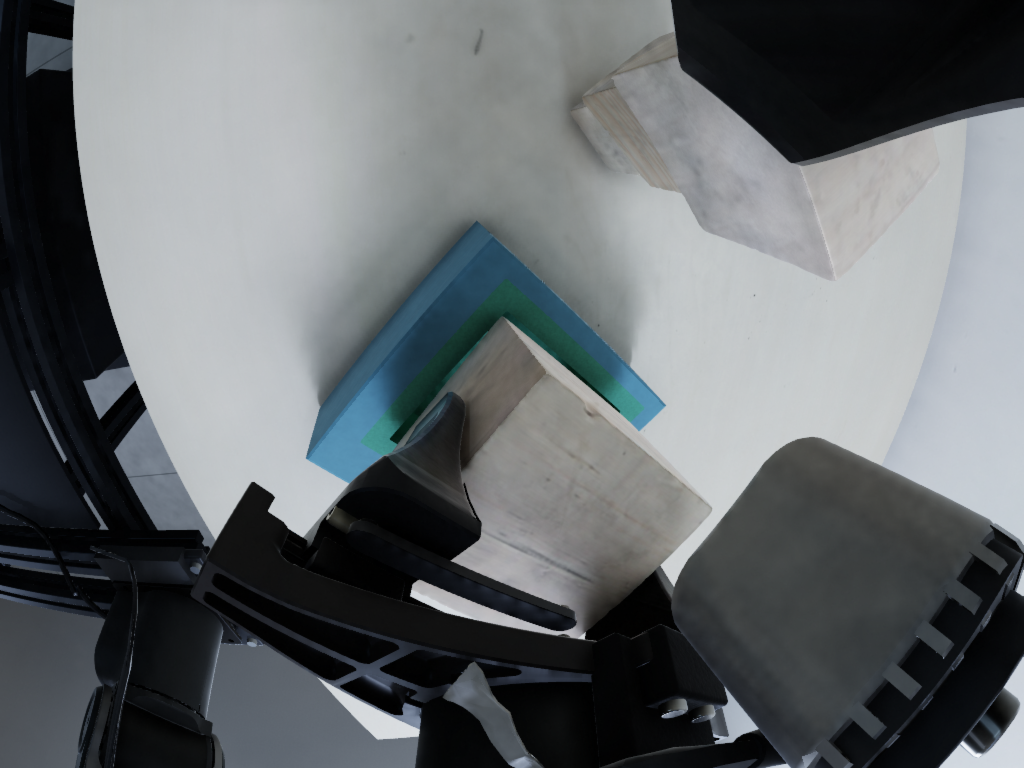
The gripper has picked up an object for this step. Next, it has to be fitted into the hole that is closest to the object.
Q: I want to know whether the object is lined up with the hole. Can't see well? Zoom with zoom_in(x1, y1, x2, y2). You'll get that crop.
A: zoom_in(290, 210, 800, 720)
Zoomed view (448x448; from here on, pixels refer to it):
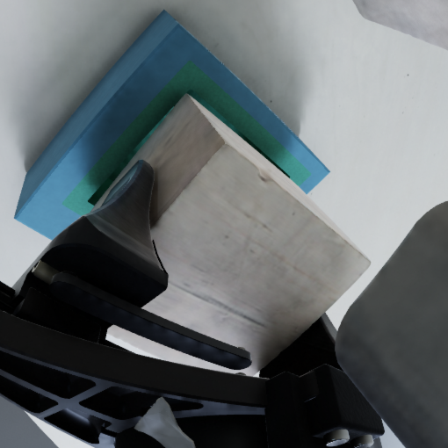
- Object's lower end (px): (195, 198)
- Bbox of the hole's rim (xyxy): [86, 88, 290, 264]
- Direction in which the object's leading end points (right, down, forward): [-0.16, -0.32, 0.93]
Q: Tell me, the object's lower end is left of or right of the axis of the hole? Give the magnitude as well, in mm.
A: 0 mm
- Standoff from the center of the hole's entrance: 10 mm
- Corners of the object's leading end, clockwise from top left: (185, 91), (296, 184), (204, 283), (88, 211)
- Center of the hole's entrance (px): (193, 189)
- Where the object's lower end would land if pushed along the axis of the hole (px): (192, 188)
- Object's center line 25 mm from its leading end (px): (204, 221)
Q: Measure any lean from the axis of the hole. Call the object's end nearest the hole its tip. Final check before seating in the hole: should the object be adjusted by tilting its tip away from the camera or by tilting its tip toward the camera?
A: It should be adjusted by tilting its tip 10° toward the camera.
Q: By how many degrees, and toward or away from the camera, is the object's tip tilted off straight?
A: 10 degrees, away from the camera.
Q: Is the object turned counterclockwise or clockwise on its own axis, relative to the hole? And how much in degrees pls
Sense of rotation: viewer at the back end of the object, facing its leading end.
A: Counterclockwise, 2°
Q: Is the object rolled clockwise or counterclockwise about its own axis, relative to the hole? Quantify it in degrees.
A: Counterclockwise, 2°
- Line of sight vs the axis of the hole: 36°
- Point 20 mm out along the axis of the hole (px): (201, 211)
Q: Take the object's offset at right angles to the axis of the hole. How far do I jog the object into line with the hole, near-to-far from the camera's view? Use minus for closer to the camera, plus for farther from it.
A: +1 mm
